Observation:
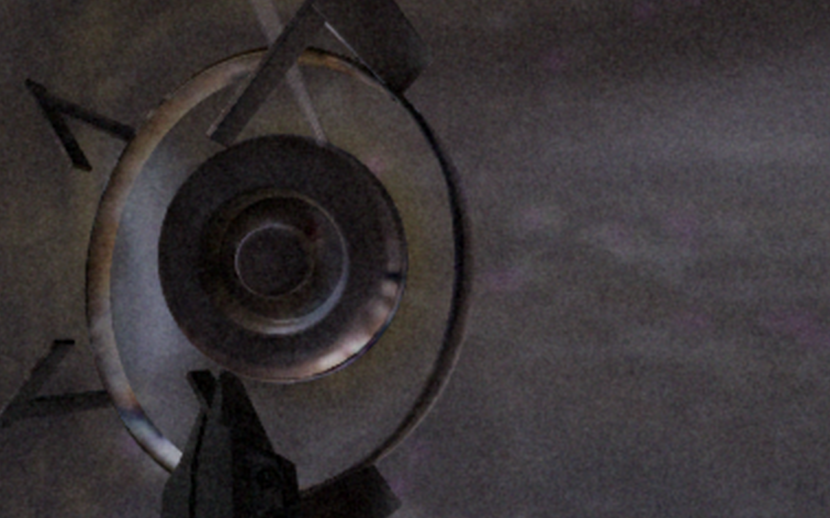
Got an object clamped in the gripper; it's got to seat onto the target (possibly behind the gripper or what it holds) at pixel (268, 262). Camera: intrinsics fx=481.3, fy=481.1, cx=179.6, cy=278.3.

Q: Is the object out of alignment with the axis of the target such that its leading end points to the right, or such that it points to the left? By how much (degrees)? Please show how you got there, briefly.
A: Leading end at (237, 271)
50 mm back along its center line: (157, 259)
If it were straight, that would be at (198, 285)
The difference has a component of 45.4 px to the left
At about 2.57 px/mm, that's 45.4 / 2.57 = 17.7 mm
Its tail end leans asin(17.7 / 50) = 21° that way, so its leading end points to the right
Answer: 21 degrees right
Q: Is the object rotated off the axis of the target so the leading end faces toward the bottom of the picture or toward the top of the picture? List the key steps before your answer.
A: Leading end at (237, 271)
50 mm back along its center line: (157, 259)
If it were straight, that would be at (198, 285)
The difference has a component of 23.6 px toward the top of the picture
At about 2.77 px/mm, that's 23.6 / 2.77 = 8.5 mm
Its tail end leans asin(8.5 / 50) = 10° that way, so its leading end points toward the bottom of the picture
Answer: down
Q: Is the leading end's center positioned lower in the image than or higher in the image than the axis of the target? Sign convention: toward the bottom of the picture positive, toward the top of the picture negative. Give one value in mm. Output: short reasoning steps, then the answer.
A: Leading end at (237, 271), target at (268, 262)
Gap along the axis ≈ 64.1 mm
Pushed straight on, it lands at (268, 261)
Its miss has a component of 1.1 px toward the top of the picture
Scale that way ≈ 1.76 px/mm
Offset = 1.1 / 1.76 = 0.6 mm
Answer: -0.6
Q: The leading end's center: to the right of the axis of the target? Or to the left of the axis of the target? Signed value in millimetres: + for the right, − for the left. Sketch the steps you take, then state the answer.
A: Leading end at (237, 271), target at (268, 262)
Gap along the axis ≈ 64.1 mm
Pushed straight on, it lands at (268, 261)
Its miss has a component of 0.3 px to the right
Scale that way ≈ 1.75 px/mm
Offset = 0.3 / 1.75 = 0.2 mm
Answer: 0.2
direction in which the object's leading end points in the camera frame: [0.68, 0.09, 0.73]
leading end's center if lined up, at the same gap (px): (237, 273)
